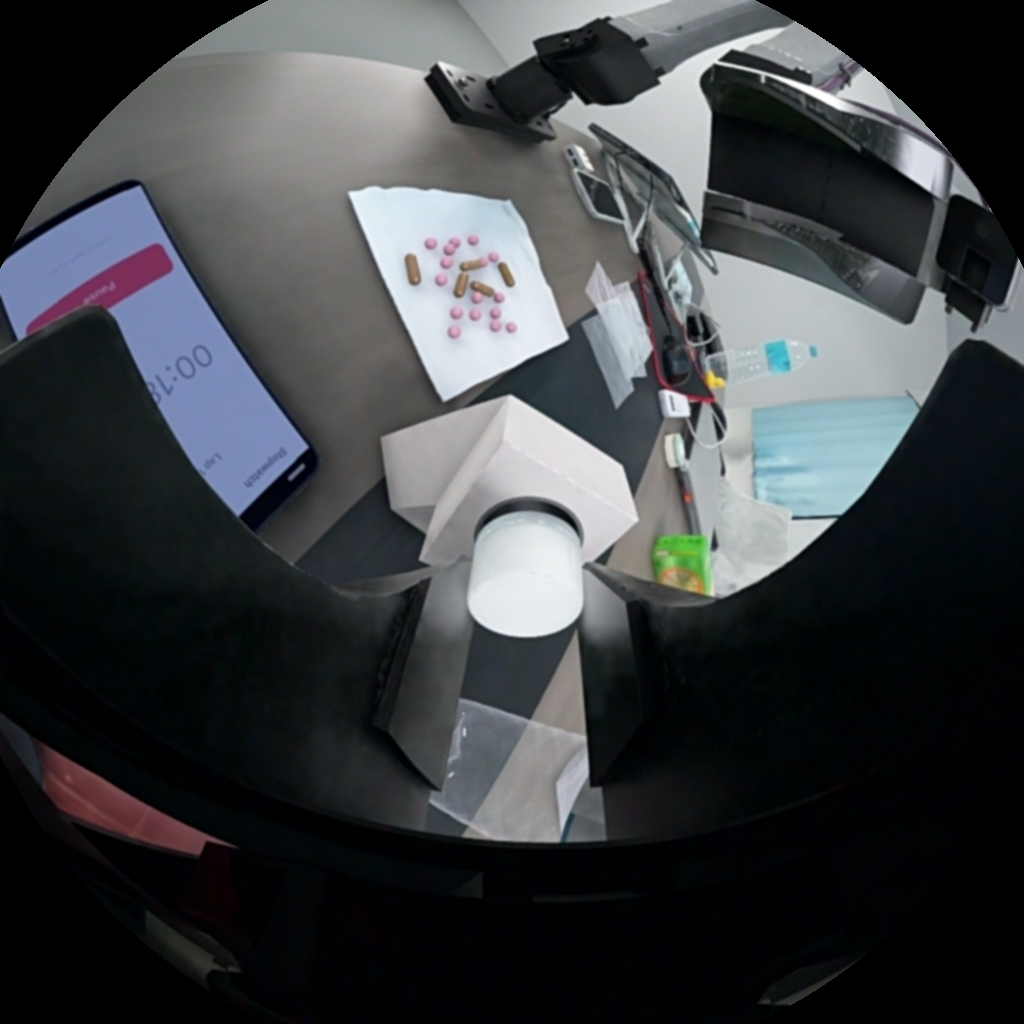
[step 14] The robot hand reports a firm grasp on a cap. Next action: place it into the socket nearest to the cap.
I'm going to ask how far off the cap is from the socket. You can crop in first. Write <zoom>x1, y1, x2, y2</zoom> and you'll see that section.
<zoom>400, 430, 600, 630</zoom>
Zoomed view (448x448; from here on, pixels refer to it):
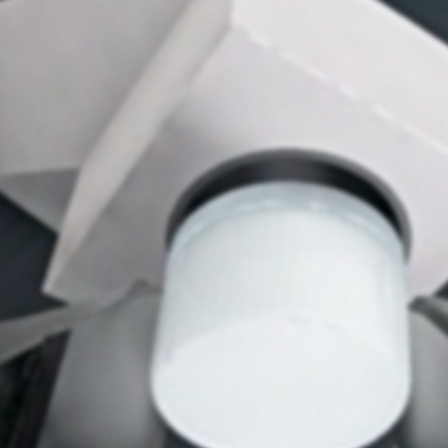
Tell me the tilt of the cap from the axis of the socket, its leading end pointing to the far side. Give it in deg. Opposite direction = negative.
-1.8
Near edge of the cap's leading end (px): (289, 181)
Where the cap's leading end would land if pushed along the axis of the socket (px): (287, 230)
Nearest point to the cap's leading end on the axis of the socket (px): (286, 289)
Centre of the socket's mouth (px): (288, 247)
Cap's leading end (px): (285, 272)
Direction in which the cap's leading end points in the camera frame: [0.06, -0.66, 0.75]
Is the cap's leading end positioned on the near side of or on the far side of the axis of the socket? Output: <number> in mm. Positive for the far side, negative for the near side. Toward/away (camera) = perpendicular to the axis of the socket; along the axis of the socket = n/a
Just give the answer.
-3.4
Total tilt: 1.8 deg
